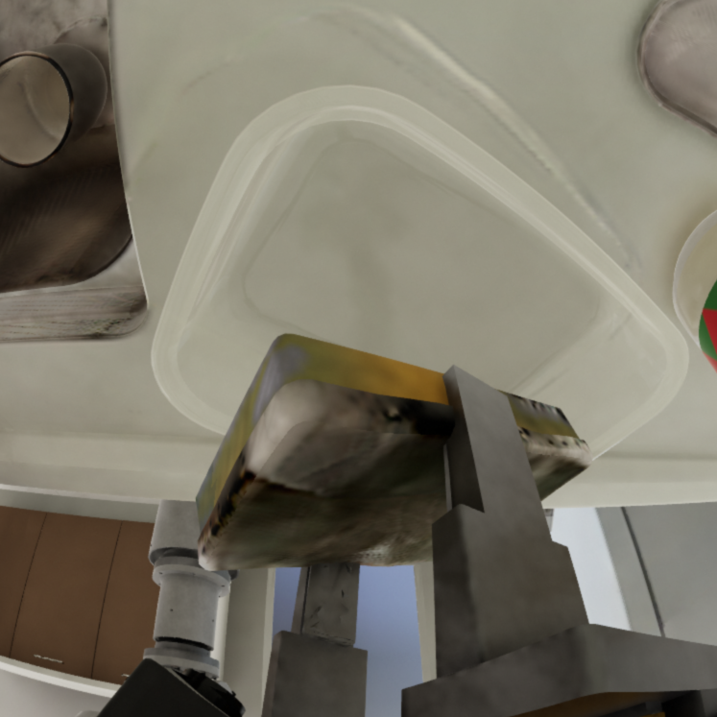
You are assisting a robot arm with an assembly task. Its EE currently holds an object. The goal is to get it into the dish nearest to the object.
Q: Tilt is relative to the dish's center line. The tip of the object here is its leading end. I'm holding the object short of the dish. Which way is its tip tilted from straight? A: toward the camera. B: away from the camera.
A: A
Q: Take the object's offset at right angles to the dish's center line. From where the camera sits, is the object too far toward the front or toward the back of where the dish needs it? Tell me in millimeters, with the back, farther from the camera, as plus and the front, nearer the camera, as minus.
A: -10 mm
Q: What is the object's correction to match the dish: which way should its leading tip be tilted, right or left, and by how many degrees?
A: Right, 13 degrees
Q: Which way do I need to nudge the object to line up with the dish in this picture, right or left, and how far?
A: Right, 19 mm
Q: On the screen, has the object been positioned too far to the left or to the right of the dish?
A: It has been positioned too far to the left.
